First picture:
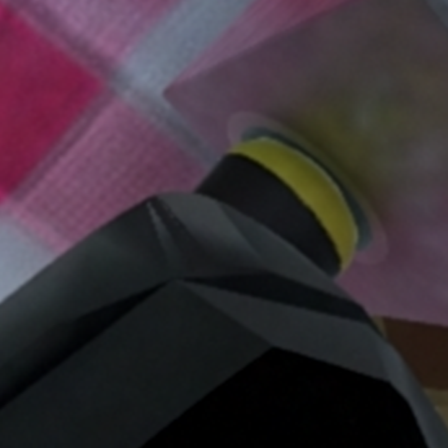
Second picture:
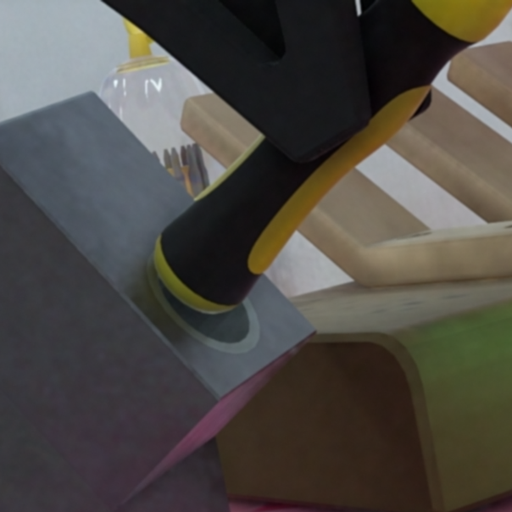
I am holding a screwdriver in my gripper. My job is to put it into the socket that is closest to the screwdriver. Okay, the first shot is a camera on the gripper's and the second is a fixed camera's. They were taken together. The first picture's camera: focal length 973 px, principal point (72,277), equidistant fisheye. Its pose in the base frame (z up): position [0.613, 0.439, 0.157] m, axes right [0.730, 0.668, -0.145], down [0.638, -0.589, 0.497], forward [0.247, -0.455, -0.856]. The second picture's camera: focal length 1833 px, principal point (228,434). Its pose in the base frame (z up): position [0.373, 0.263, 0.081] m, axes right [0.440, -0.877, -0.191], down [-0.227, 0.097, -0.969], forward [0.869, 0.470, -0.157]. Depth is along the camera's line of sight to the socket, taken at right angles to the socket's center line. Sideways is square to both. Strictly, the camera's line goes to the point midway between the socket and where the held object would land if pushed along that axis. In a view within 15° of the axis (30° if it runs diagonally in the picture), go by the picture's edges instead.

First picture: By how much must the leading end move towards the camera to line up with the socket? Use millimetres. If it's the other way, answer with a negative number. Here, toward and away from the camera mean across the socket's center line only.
-4.0
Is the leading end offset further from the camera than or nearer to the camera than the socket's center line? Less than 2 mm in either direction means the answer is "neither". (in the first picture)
nearer
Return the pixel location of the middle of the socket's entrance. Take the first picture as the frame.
(305,189)
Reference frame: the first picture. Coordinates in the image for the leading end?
(312,184)
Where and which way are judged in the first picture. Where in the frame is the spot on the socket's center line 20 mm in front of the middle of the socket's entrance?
(189,315)
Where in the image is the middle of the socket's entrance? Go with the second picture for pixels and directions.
(204,299)
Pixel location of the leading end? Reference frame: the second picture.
(187,282)
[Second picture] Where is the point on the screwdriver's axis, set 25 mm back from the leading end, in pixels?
(271,188)
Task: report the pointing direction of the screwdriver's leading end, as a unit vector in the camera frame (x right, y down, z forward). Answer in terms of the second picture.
[-0.57, 0.57, 0.59]
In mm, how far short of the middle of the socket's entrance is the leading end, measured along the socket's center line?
0.4 mm
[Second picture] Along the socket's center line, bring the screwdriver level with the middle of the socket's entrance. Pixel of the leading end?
(186,283)
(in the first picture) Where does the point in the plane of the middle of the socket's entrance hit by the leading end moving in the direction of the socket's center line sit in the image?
(315,182)
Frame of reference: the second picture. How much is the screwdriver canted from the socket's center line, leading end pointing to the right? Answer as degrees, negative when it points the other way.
0
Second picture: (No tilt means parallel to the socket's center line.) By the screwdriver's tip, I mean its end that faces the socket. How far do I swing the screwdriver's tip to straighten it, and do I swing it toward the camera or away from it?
3°, toward the camera
